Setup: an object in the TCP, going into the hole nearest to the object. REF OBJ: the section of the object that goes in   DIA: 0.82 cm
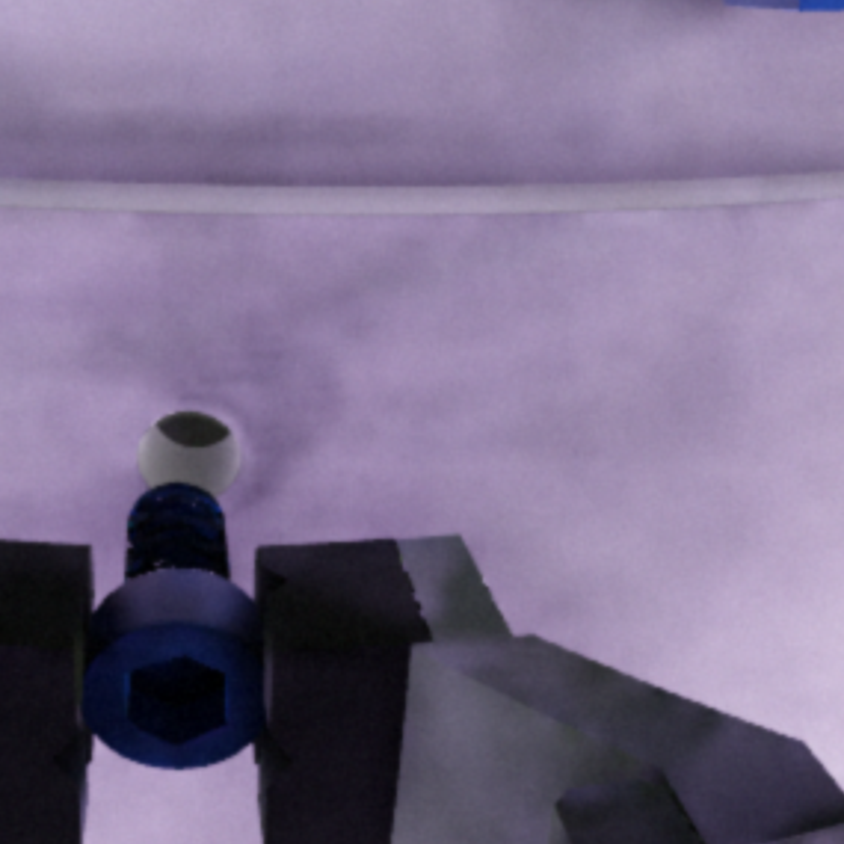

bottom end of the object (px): (176, 521)
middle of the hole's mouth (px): (189, 458)
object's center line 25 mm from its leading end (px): (174, 682)
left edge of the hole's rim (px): (138, 451)
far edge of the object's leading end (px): (170, 562)
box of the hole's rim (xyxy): [138, 412, 239, 502]
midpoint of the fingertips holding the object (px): (173, 615)
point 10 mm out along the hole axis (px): (183, 504)
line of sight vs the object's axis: 27 degrees
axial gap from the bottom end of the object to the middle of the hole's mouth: 6.1 mm
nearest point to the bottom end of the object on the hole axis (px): (185, 485)
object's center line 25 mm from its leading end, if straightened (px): (153, 676)

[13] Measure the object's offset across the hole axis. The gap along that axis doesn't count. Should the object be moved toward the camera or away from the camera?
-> toward the camera

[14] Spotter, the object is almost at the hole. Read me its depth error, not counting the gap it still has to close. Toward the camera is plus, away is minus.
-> -3.6 mm

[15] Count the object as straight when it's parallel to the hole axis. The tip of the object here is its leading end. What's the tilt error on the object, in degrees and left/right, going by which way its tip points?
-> 3° left
